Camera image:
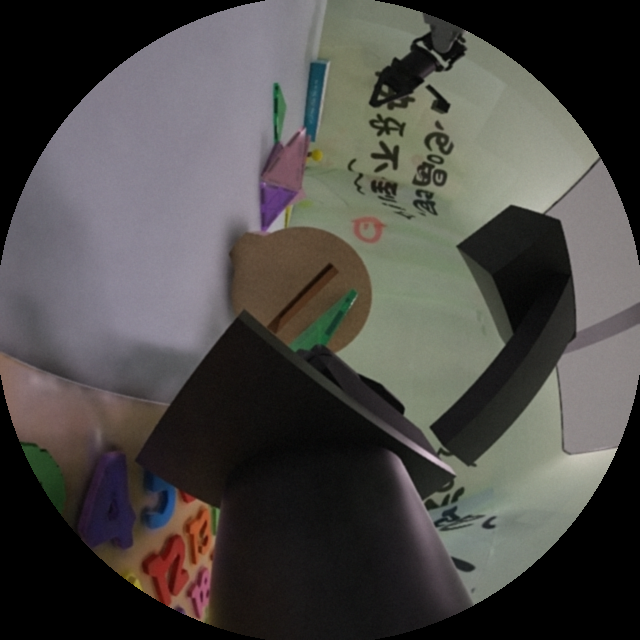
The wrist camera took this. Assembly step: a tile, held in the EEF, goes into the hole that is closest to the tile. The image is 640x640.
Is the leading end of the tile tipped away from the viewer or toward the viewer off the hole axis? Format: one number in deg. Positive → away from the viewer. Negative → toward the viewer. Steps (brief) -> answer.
Leading end at x=320, y=320
30 mm back along its center line: x=320, y=340
If it were straight, that would be at x=322, y=338
The difference has a component of 1.6 px away from the viewer
At about 1.34 px/mm, that's 1.6 / 1.34 = 1.2 mm
Its back end leans asin(1.2 / 30) = 2° that way, so its leading end points toward the viewer
=> -2
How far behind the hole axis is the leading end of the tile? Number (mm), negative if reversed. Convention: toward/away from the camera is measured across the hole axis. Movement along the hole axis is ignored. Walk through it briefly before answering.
Leading end at x=320, y=320, hole at x=300, y=300
Gap along the axis ≈ 13.1 mm
Pushed straight in, it lands at x=320, y=314
Its miss has a component of 13.4 px away from the viewer
Scale that way ≈ 1.14 px/mm
Offset = 13.4 / 1.14 = 11.8 mm
=> 11.8
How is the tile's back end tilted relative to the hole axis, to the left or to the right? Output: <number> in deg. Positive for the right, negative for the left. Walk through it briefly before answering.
Leading end at x=320, y=320
30 mm back along its center line: x=320, y=340
If it were straight, that would be at x=322, y=338
The difference has a component of 1.7 px to the left
At about 1.52 px/mm, that's 1.7 / 1.52 = 1.1 mm
Its back end leans asin(1.1 / 30) = 2° that way, so its leading end points to the right
=> -2
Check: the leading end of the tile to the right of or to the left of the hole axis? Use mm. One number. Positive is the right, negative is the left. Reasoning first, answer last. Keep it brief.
Leading end at x=320, y=320, hole at x=300, y=300
Gap along the axis ≈ 13.1 mm
Pushed straight in, it lands at x=320, y=314
Its miss has a component of 20.0 px to the right
Scale that way ≈ 1.22 px/mm
Offset = 20.0 / 1.22 = 16.4 mm
=> 16.4
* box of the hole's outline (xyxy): [266, 262, 339, 334]
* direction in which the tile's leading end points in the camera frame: [0.01, -0.43, 0.90]
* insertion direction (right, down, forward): [-0.03, -0.40, 0.92]
